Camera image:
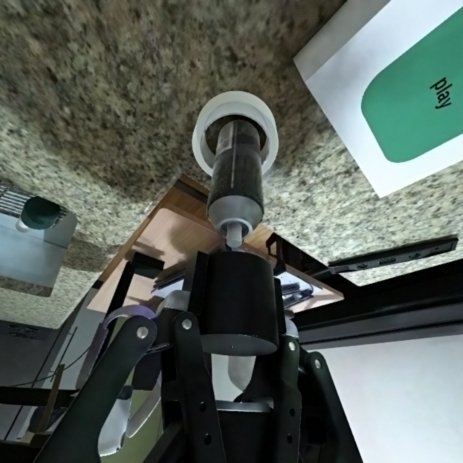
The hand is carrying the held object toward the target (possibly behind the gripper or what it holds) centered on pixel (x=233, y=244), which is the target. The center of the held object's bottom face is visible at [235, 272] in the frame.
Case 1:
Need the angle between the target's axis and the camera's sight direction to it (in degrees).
55°
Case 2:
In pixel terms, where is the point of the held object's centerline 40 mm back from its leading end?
[232, 334]
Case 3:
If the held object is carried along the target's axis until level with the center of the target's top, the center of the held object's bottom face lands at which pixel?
[236, 242]
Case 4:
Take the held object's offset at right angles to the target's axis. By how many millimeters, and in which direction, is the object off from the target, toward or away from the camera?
2.6 mm toward the camera
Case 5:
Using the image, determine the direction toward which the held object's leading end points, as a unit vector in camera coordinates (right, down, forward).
[0.06, -0.75, 0.66]
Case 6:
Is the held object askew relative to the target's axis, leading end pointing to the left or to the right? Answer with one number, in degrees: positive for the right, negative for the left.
1
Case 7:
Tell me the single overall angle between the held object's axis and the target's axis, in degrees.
3°
